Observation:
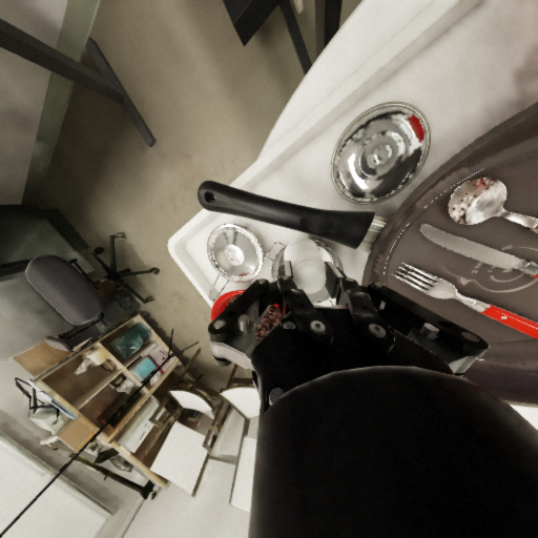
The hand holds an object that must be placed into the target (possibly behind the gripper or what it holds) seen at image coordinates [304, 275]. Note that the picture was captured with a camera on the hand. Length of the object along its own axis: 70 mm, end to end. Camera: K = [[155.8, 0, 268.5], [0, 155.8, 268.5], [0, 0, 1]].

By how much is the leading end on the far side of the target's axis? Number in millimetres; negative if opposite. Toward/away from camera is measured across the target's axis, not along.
-30.1
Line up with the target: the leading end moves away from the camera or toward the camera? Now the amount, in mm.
away, 30.1 mm
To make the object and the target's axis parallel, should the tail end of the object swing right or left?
left
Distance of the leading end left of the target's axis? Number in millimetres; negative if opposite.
10.5
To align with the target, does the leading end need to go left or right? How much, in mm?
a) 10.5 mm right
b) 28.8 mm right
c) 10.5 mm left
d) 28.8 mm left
a
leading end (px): (301, 255)
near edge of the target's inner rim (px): (313, 242)
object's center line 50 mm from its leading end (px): (307, 272)
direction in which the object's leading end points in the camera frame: [0.07, -0.43, 0.90]
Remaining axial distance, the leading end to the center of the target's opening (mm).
Unclear from this far: about 1 to 25 mm. A closer look would settle it.
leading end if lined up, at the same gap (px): (304, 277)
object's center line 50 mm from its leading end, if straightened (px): (296, 270)
